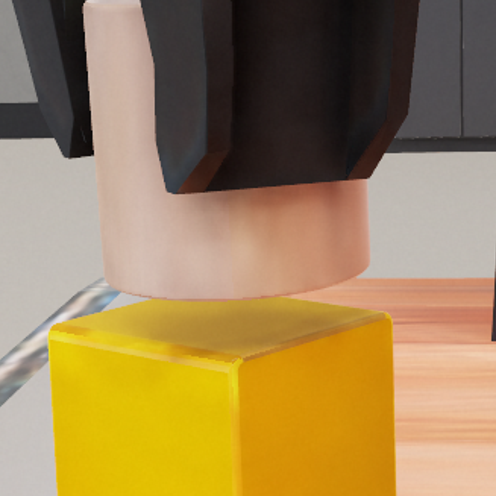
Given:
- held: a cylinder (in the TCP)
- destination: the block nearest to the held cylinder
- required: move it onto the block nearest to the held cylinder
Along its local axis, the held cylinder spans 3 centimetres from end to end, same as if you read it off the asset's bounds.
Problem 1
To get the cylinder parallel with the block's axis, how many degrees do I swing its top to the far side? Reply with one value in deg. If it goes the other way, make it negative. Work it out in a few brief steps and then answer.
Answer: Bottom at (237, 272)
10 mm back along its center line: (231, 180)
If it were straight, that would be at (233, 180)
The difference has a component of 0.2 px to the near side
At about 1.37 px/mm, that's 0.2 / 1.37 = 0.1 mm
Its top leans asin(0.1 / 10) = 1° that way, so its bottom points to the far side
Final answer: +1
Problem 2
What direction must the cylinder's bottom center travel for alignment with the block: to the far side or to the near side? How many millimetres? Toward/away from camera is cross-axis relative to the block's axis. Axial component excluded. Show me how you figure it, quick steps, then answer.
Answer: Bottom at (237, 272), block at (219, 317)
Gap along the axis ≈ 7.0 mm
Pushed straight on, it lands at (239, 334)
Its miss has a component of 18.4 px to the near side
Scale that way ≈ 1.99 px/mm
Offset = 18.4 / 1.99 = 9.2 mm
Final answer: far side, 9.2 mm
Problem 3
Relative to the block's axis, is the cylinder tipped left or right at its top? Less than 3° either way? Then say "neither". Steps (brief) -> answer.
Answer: Bottom at (237, 272)
10 mm back along its center line: (231, 180)
If it were straight, that would be at (233, 180)
The difference has a component of 2.0 px left
At about 9.31 px/mm, that's 2.0 / 9.31 = 0.2 mm
Its top leans asin(0.2 / 10) = 1° that way, so its bottom points right
Final answer: neither
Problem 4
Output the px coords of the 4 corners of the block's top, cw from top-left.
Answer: (43, 324), (207, 282), (395, 309), (233, 359)
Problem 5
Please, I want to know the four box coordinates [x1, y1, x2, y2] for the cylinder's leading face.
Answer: [104, 244, 370, 303]
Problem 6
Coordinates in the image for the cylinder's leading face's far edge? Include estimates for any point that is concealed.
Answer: (235, 245)
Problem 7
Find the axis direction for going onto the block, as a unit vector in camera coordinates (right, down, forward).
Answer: [0.04, 0.97, 0.25]
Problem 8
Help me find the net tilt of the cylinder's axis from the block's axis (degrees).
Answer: 2°
